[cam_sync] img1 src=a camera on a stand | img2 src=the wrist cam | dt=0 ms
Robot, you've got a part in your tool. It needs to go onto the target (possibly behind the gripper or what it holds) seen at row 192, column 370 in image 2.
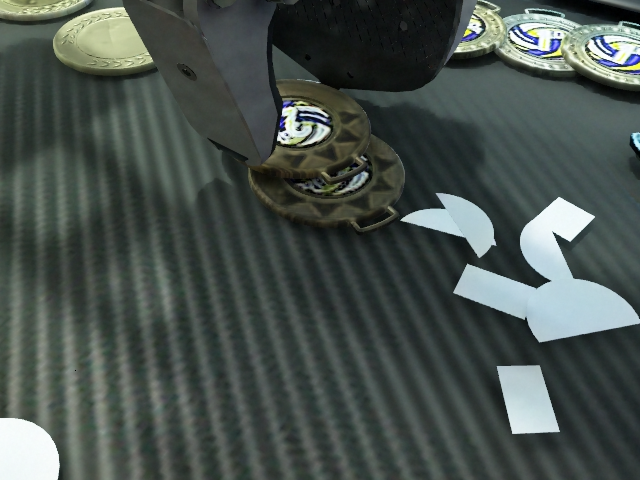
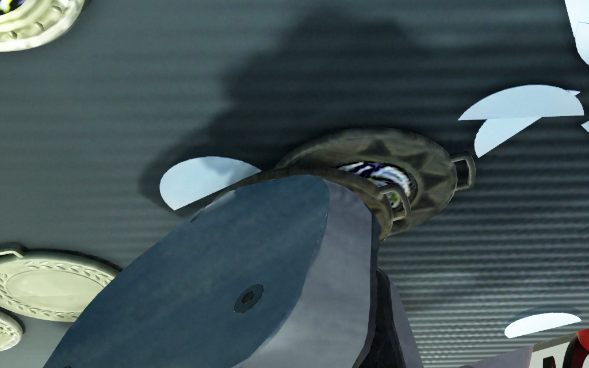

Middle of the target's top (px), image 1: [330, 172]
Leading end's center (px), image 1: [298, 132]
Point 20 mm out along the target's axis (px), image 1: [336, 100]
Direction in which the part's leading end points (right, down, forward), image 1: [-0.08, 0.69, 0.72]
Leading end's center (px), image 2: [307, 219]
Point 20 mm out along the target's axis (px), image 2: [381, 284]
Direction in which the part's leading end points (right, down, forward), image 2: [-0.06, -0.81, 0.59]
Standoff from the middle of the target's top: 3.2 mm
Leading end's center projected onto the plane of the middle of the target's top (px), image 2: [306, 206]
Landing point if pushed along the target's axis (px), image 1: [298, 142]
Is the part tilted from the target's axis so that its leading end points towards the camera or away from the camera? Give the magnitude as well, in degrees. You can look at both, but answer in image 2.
Away, 1 deg
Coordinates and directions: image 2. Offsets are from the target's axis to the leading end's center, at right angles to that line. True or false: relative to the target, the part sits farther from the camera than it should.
True
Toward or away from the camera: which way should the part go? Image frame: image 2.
Toward the camera
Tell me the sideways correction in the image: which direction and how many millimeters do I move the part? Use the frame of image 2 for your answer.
Right, 13.1 mm
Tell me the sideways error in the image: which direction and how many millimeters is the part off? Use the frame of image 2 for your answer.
Left, 13.1 mm
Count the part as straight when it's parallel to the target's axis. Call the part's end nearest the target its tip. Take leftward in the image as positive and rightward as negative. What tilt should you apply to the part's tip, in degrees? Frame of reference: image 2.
-2°
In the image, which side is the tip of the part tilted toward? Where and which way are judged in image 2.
Left
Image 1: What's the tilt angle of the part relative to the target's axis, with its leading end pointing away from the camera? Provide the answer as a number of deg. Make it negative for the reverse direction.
1
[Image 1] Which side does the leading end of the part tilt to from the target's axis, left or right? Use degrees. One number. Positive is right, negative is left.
-2
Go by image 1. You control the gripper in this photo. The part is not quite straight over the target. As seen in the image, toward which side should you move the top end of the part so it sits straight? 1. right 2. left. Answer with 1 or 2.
2
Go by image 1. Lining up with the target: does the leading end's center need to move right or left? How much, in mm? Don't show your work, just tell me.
Right, 8.3 mm
